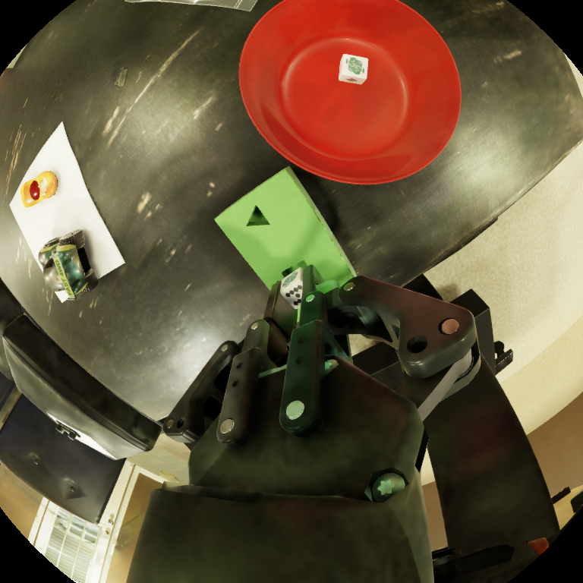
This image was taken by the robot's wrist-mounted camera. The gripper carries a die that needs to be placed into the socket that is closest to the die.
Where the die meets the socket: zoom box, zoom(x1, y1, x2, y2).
zoom(250, 230, 350, 330)
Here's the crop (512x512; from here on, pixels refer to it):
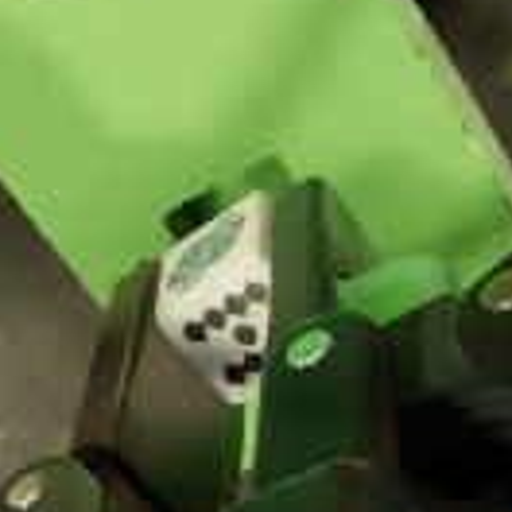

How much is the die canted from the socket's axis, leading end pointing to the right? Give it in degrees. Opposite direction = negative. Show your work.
Leading end at (249, 262)
10 mm back along its center line: (247, 305)
If it were straight, that would be at (247, 304)
The difference has a component of 0.4 px to the right
At about 8.42 px/mm, that's 0.4 / 8.42 = 0.0 mm
Its rear end leans asin(0.0 / 10) = 0° that way
Answer: 0

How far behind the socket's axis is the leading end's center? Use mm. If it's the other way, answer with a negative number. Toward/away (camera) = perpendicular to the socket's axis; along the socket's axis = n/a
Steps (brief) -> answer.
Leading end at (249, 262), socket at (253, 237)
Gap along the axis ≈ 11.5 mm
Pushed straight in, it lands at (251, 219)
Its miss has a component of 17.5 px toward the viewer
Scale that way ≈ 6.57 px/mm
Offset = 17.5 / 6.57 = 2.7 mm
Answer: -2.7

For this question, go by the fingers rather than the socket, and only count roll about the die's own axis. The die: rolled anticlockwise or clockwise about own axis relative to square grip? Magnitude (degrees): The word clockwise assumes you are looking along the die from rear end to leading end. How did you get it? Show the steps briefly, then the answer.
Across its leading end, its midline runs from (199, 295) to (300, 229)
Square in the fingers, that would run from (195, 290) to (304, 234)
So it's rolled about 6° anticlockwise
Answer: 6° anticlockwise

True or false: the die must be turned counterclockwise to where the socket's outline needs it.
False

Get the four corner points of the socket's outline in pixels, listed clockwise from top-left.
(157, 218), (275, 151), (347, 256), (232, 317)

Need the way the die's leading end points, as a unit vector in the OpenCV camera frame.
[0.05, -0.54, 0.84]

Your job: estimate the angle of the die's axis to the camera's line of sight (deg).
30
